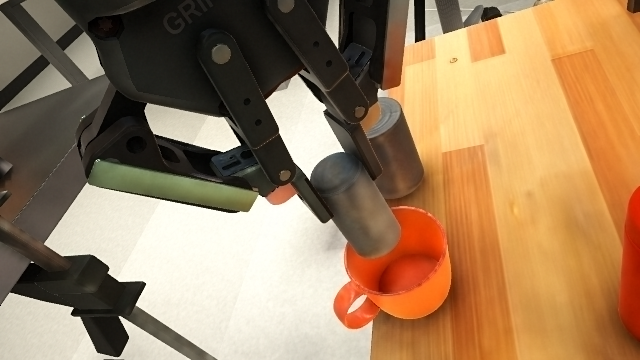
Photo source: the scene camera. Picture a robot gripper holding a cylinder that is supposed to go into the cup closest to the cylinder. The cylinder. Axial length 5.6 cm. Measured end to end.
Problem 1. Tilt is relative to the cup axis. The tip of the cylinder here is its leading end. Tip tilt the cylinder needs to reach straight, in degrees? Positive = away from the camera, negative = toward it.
+2°

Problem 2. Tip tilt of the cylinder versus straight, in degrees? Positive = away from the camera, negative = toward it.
-2°

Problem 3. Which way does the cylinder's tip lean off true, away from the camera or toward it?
Toward

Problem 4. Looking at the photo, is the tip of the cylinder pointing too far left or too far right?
It's pointing too far right.

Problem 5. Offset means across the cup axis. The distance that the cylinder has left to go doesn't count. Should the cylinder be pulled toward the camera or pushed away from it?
pulled

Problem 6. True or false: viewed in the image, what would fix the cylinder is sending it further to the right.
True
